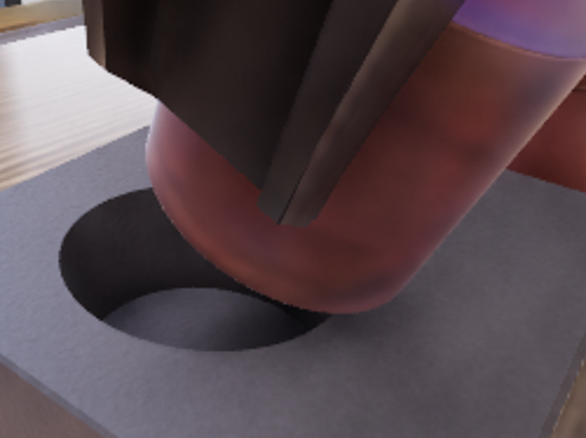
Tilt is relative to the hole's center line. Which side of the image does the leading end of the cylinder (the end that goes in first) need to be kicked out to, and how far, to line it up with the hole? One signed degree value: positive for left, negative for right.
-18.4°
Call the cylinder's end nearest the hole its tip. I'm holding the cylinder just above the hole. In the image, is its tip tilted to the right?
No
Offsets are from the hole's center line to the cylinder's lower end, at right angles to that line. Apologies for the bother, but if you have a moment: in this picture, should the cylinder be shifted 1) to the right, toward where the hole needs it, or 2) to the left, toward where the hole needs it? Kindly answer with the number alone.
2
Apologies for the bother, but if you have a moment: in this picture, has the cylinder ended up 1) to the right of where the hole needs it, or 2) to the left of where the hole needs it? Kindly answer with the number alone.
1
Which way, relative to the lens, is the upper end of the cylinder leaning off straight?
Toward the lens
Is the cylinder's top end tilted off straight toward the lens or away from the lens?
Toward the lens, 15.9 degrees.
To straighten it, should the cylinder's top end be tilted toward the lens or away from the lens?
Away from the lens, 15.9 degrees.
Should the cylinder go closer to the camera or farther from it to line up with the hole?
Farther
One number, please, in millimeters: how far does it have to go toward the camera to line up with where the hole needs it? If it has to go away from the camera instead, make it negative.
-2.8 mm
